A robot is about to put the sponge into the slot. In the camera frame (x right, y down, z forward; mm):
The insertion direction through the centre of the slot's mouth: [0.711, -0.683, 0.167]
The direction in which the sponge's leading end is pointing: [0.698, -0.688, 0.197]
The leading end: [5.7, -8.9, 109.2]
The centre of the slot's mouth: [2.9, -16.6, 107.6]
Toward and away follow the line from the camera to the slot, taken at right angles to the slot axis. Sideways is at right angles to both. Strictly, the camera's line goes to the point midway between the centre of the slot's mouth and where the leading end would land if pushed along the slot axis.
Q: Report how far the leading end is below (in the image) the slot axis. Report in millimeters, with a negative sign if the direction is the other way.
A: 7.6
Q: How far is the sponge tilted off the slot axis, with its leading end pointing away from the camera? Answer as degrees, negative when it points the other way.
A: 2
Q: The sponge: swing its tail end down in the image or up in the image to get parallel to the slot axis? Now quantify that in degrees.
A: up, 1°
